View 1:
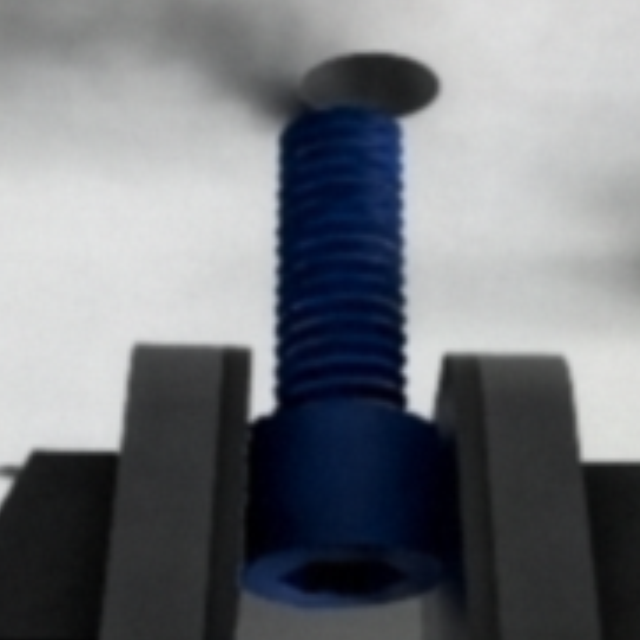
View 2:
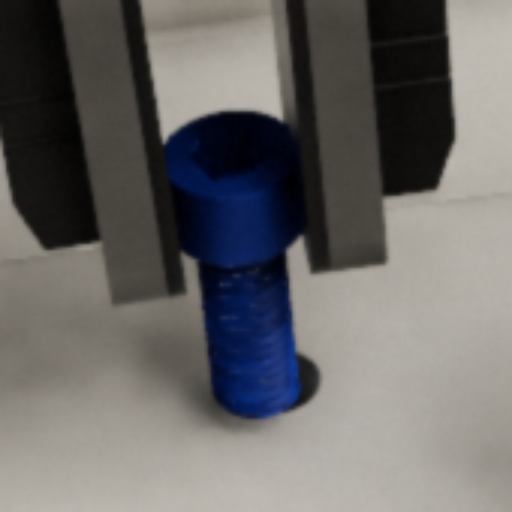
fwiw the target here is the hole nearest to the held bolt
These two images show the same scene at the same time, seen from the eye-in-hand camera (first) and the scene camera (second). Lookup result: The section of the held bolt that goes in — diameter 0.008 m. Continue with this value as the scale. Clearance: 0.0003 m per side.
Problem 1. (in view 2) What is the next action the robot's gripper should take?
Shift the held bolt 2 mm right and 3 mm away from the camera. Then push it straight in.
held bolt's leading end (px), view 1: [340, 133]
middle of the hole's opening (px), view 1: [369, 89]
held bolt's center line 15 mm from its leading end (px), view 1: [340, 354]
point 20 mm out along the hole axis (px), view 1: [373, 392]
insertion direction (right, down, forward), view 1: [-0.03, -0.81, 0.59]
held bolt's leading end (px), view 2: [256, 392]
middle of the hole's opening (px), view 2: [271, 380]
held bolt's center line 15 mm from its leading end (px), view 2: [242, 267]
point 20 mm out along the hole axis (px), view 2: [255, 216]
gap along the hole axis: 2 mm
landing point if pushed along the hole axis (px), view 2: [257, 404]
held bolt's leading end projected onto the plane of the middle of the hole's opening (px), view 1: [340, 111]
